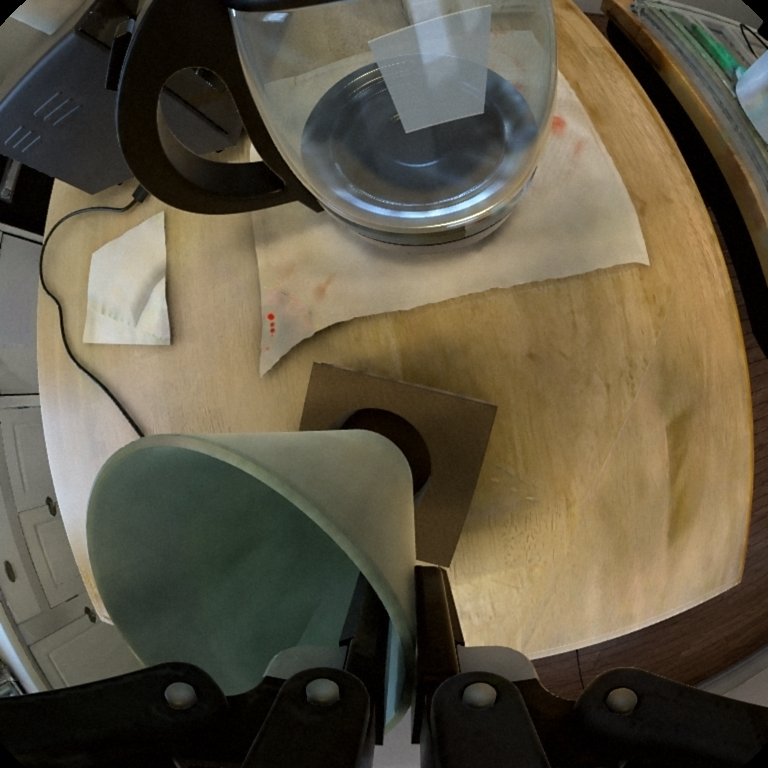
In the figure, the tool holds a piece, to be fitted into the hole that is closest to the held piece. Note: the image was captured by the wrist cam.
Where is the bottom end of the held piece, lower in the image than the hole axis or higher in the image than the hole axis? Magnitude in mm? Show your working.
Leading end at (360, 480), hole at (371, 466)
Gap along the axis ≈ 19.5 mm
Pushed straight in, it lands at (368, 471)
Its miss has a component of 5.1 px down in the image
Scale that way ≈ 1.7 px/mm
Offset = 5.1 / 1.7 = 3.0 mm
Answer: lower, 3.0 mm
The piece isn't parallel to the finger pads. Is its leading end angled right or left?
right
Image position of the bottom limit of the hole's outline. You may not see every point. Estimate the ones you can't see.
(372, 521)
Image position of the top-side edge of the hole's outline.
(371, 407)
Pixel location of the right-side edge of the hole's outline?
(431, 469)
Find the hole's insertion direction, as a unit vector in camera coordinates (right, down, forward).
[0.18, 0.00, 0.98]
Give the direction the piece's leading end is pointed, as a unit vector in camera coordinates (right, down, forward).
[0.19, -0.02, 0.98]
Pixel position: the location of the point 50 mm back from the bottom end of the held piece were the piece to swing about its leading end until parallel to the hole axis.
(328, 513)
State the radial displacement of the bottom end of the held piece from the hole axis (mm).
3.4 mm
